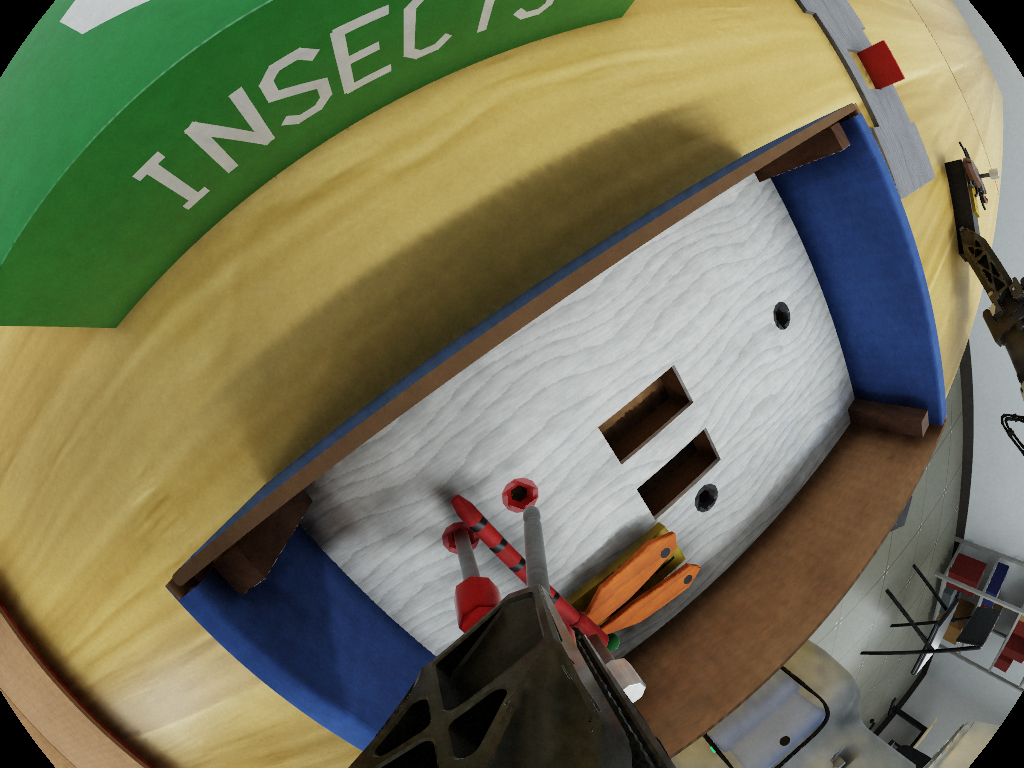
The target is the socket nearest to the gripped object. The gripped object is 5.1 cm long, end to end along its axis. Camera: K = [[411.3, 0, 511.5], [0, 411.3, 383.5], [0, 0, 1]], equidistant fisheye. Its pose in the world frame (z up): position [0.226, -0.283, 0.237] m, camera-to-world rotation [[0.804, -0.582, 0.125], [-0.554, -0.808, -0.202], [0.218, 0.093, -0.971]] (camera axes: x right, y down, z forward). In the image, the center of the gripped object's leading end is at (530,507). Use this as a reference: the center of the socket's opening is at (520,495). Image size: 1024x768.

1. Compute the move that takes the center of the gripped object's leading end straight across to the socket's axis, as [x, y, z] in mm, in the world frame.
[-0.5, -1.9, 0.0]

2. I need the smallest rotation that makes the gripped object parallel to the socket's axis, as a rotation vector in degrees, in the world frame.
[0, 15, 0]

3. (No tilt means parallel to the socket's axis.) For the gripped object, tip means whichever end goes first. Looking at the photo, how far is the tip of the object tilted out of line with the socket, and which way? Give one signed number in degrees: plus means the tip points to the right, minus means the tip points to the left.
12°

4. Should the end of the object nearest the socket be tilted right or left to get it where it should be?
left

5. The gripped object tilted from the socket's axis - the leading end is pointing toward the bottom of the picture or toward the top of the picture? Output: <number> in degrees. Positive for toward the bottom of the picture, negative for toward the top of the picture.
-8

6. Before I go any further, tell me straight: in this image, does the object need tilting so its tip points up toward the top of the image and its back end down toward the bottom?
No

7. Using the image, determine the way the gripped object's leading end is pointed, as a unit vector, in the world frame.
[0.25, -0.01, -0.97]
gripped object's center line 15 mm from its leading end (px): (534,544)
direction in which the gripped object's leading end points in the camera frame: [-0.01, -0.23, 0.97]
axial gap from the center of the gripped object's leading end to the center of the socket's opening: 13.2 mm
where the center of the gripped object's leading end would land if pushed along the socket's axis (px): (518,489)
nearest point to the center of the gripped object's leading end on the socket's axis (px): (533,514)
